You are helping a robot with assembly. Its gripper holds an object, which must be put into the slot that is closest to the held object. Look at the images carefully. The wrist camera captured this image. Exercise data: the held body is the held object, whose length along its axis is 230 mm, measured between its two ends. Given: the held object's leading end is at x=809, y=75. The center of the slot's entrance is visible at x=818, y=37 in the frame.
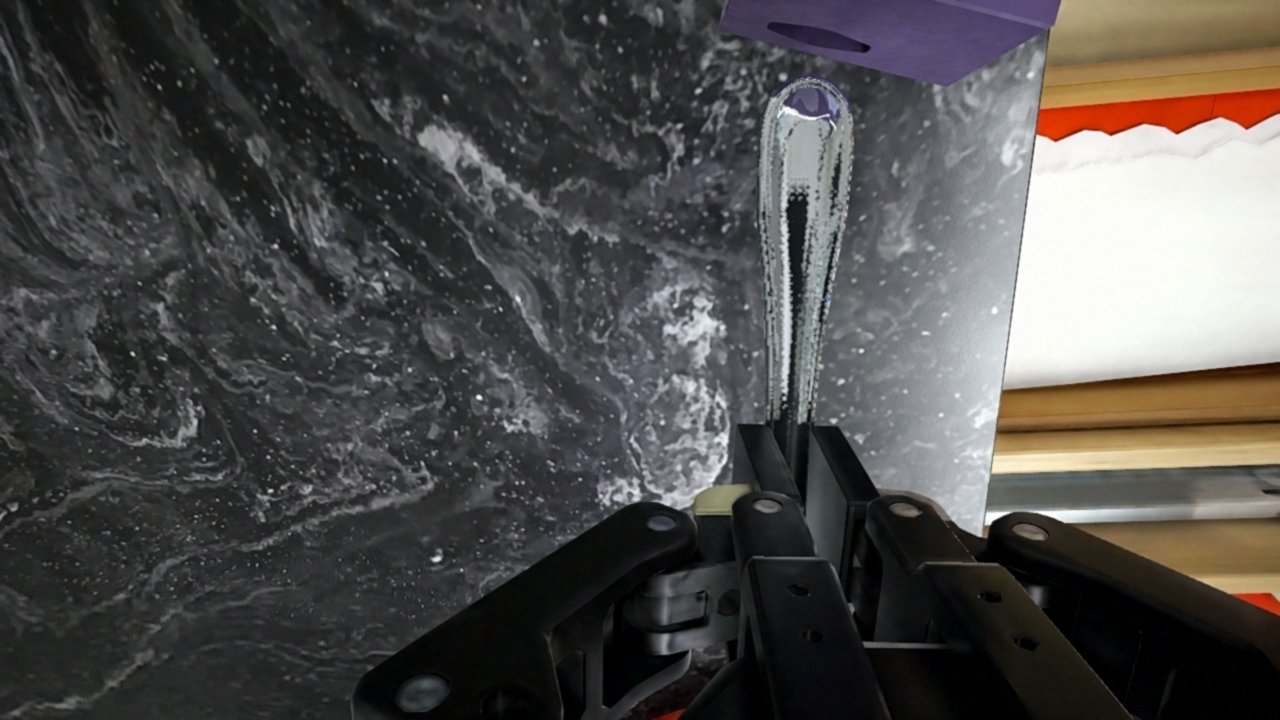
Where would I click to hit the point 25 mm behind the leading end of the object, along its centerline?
x=803, y=196
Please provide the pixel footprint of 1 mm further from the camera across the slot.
1.7
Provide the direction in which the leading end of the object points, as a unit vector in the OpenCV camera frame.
[0.02, -0.99, -0.13]
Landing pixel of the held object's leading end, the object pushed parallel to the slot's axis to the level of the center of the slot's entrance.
x=819, y=34
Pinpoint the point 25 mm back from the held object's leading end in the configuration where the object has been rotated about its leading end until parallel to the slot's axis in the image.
x=779, y=193
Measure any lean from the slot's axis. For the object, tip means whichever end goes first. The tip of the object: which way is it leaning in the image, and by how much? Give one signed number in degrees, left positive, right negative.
11.5°
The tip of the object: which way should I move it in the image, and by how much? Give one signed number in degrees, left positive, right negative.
-11.5°
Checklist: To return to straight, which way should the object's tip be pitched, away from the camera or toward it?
The tip should be pitched 2.6° away from the camera.
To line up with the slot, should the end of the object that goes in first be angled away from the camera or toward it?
away
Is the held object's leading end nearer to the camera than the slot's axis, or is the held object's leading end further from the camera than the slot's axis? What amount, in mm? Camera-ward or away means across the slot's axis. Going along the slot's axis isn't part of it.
1.6 mm nearer
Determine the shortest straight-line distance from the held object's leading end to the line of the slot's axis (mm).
1.6
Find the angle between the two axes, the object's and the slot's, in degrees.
11.8
